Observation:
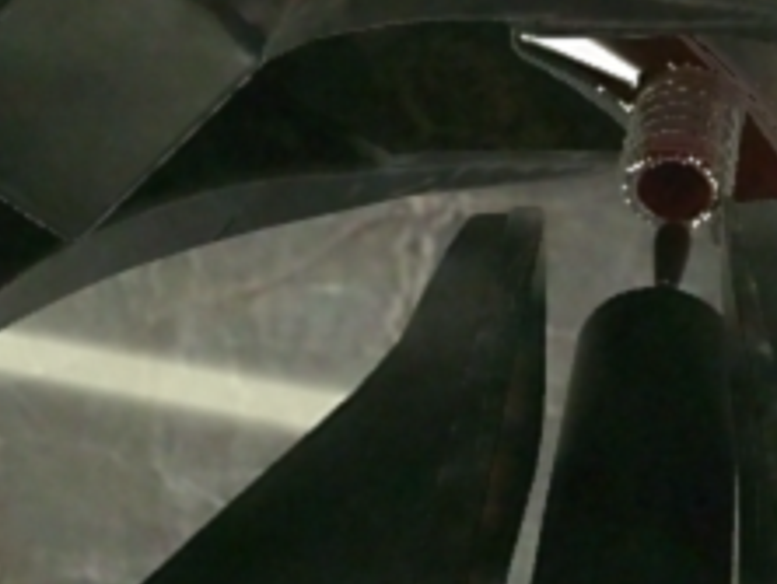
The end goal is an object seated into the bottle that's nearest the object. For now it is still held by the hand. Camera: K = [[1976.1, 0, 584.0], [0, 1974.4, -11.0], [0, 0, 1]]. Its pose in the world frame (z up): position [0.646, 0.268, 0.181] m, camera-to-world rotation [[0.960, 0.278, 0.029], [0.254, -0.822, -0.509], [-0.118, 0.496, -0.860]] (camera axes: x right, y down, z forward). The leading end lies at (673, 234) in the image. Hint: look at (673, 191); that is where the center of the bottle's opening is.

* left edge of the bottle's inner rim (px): (637, 186)
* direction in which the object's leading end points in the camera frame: [0.09, -0.34, 0.94]
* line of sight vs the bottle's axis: 36 degrees
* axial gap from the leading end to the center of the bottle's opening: 1 mm
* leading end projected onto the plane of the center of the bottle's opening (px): (674, 228)
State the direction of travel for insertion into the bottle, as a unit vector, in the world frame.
[0.00, 0.00, -1.00]
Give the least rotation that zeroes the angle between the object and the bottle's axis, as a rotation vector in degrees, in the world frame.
[10, 1, 0]
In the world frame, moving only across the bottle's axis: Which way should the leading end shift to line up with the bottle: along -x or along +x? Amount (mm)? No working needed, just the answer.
-x, 1 mm
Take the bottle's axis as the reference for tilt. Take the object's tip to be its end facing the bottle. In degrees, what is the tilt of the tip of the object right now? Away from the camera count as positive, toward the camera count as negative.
+10°
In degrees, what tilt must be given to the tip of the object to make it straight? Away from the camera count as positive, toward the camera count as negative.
-10°
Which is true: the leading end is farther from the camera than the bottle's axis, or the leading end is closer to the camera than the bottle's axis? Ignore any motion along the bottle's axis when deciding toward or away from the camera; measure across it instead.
farther
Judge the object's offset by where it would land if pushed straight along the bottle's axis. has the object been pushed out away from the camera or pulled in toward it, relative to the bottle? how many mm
pushed out away from the camera, 5 mm
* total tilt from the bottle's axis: 10 degrees
